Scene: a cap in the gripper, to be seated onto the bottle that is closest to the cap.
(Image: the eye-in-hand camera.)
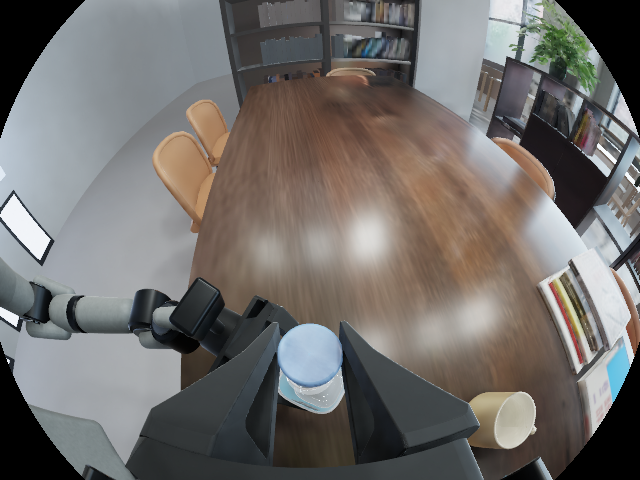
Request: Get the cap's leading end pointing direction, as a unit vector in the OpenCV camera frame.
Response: [-0.02, 0.63, 0.78]

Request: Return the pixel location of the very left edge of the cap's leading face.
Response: [280, 357]

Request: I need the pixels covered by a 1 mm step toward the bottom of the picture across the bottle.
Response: 1.6

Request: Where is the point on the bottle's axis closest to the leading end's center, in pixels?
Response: [303, 363]

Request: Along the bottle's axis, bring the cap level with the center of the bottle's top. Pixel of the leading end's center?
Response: [313, 364]

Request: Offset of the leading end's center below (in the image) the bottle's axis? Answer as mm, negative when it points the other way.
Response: -2.6

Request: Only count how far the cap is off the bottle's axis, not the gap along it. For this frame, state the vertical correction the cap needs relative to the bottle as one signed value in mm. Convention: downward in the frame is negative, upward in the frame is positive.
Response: -2.6 mm

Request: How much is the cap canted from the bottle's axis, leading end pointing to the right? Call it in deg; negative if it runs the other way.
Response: -4

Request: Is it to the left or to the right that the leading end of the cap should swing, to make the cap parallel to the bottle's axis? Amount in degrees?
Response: right, 4°

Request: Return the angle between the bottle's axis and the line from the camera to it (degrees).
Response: 9°

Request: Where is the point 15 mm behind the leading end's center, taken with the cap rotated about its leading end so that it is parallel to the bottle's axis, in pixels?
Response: [307, 353]

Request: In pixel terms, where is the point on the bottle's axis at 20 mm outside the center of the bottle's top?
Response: [303, 363]

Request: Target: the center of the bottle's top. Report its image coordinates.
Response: [307, 368]

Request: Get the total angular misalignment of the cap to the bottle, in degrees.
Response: 4°
